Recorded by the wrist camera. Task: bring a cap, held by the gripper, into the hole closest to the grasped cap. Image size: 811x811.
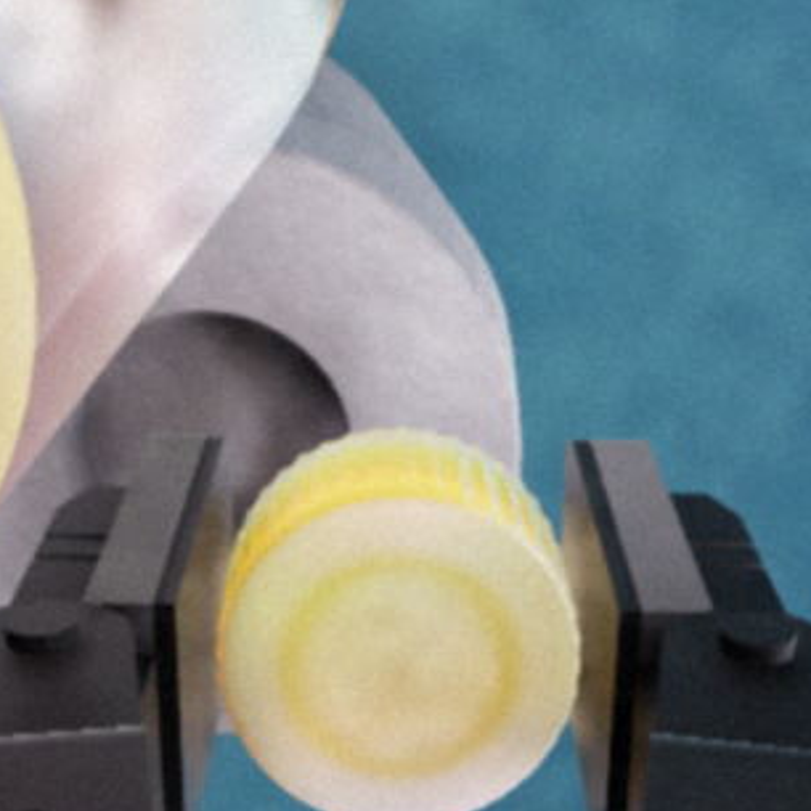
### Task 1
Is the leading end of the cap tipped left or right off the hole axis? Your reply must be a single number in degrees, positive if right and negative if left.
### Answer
-2.4
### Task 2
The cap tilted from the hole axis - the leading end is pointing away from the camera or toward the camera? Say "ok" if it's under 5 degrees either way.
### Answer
ok
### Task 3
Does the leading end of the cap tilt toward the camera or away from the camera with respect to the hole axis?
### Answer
Away
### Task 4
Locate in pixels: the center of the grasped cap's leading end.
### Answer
(395, 588)
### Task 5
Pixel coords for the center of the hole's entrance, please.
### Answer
(207, 454)
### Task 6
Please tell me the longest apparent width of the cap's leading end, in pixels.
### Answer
335 px
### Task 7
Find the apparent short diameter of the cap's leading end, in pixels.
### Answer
315 px
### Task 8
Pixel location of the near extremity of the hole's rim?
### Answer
(242, 316)
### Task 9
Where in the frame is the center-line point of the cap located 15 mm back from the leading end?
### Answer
(399, 646)
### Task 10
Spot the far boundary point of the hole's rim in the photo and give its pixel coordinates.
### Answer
(174, 585)
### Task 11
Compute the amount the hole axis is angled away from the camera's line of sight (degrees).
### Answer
19.0 degrees
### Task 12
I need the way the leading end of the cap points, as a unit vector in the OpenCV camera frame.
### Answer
[0.00, -0.29, 0.96]
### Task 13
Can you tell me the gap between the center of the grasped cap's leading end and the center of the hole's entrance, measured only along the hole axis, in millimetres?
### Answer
29.9 mm
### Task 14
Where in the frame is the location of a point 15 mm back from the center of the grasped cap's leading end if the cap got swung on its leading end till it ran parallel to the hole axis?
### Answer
(389, 654)
